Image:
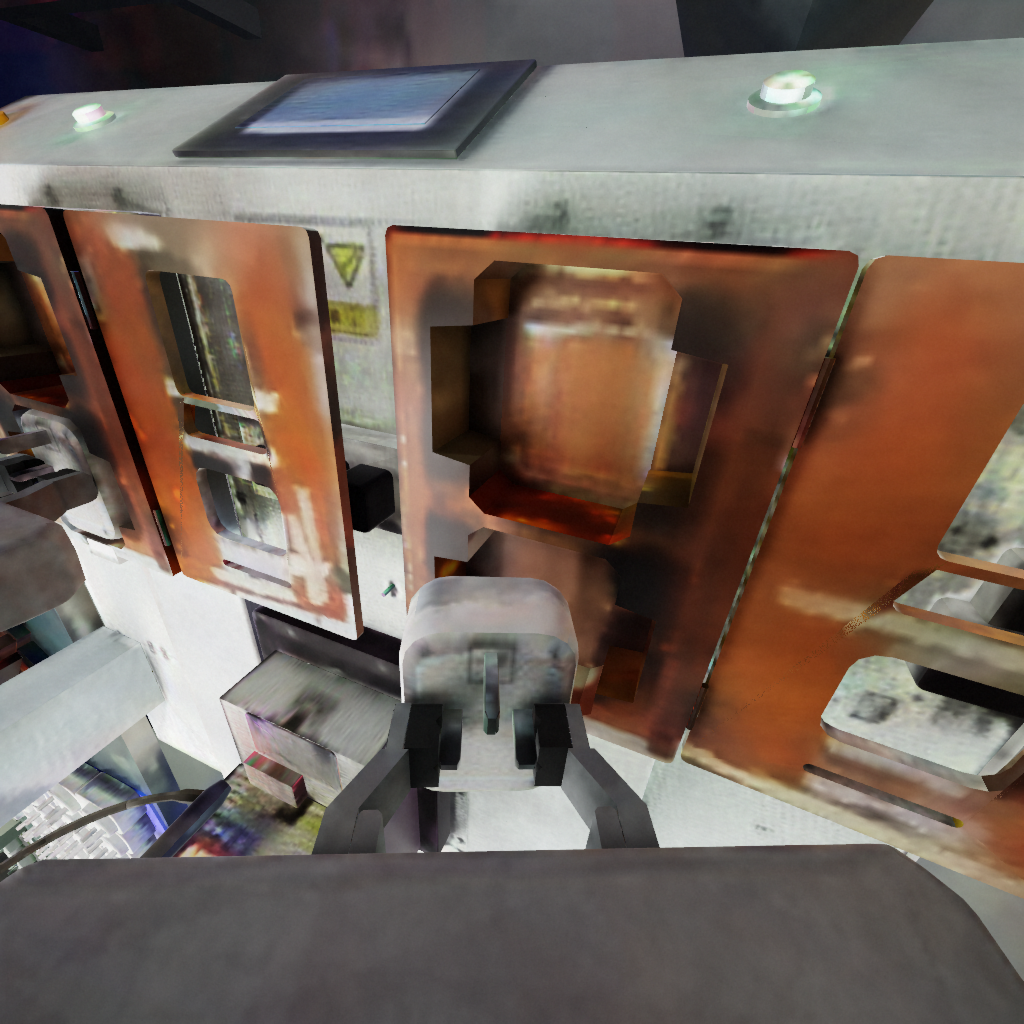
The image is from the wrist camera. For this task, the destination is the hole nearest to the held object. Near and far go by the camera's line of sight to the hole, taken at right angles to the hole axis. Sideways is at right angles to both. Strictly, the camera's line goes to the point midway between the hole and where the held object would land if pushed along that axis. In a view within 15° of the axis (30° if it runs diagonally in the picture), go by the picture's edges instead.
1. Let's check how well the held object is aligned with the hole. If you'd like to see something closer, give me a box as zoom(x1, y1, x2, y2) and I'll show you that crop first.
zoom(270, 470, 770, 970)
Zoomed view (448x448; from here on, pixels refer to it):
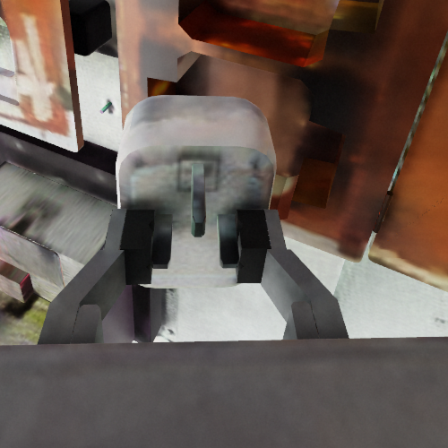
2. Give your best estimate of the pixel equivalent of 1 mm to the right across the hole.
2.2
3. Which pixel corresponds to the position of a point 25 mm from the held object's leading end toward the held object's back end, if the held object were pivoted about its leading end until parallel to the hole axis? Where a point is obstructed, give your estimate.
[167, 211]
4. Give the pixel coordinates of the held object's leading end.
[194, 166]
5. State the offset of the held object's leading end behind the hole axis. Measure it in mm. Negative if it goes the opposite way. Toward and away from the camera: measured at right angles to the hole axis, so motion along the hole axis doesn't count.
4.1
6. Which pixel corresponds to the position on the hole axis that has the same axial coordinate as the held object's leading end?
[218, 173]
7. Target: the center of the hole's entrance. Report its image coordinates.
[234, 141]
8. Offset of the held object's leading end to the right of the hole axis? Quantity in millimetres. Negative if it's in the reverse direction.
-10.2
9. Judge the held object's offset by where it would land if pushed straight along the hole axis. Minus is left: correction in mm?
10.2 mm
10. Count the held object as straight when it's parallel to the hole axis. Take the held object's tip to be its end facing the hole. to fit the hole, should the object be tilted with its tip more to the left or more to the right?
right
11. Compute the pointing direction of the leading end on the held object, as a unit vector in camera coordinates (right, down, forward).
[-0.05, -0.47, 0.88]
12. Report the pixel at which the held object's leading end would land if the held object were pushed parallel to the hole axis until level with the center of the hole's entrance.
[212, 135]
